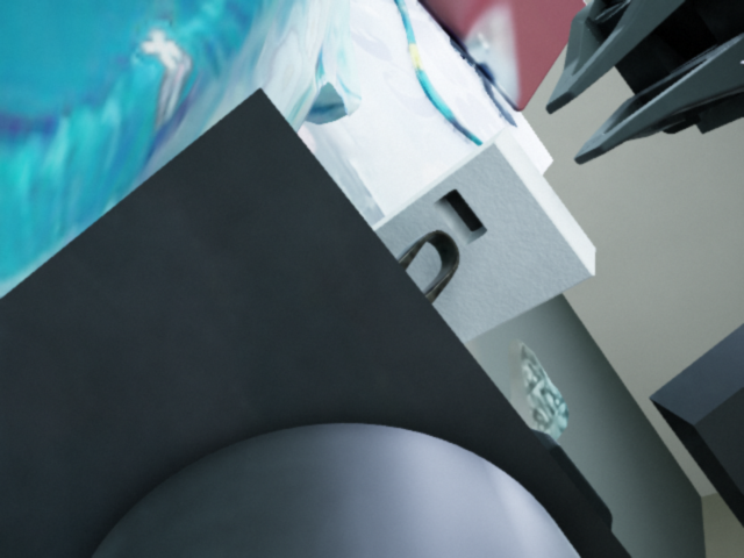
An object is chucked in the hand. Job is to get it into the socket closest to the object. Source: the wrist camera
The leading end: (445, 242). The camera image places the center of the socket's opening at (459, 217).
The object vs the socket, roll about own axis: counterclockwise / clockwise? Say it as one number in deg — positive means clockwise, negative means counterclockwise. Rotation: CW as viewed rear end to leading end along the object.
2
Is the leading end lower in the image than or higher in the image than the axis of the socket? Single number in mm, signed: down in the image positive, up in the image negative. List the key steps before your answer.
Leading end at (445, 242), socket at (459, 217)
Gap along the axis ≈ 24.3 mm
Pushed straight in, it lands at (460, 220)
Its miss has a component of 2.0 px down in the image
Scale that way ≈ 2.44 px/mm
Offset = 2.0 / 2.44 = 0.8 mm
Answer: 0.8
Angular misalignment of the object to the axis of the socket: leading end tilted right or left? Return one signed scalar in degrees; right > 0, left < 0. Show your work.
Leading end at (445, 242)
20 mm back along its center line: (417, 275)
If it were straight, that would be at (431, 265)
The difference has a component of 13.8 px left
At about 3.01 px/mm, that's 13.8 / 3.01 = 4.6 mm
Its rear end leans asin(4.6 / 20) = 13° that way, so its leading end points right
Answer: 13
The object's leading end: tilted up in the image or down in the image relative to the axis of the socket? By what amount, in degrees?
Up, 14 degrees
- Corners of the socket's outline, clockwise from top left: (431, 204), (455, 187), (488, 231), (464, 247)
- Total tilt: 19 degrees
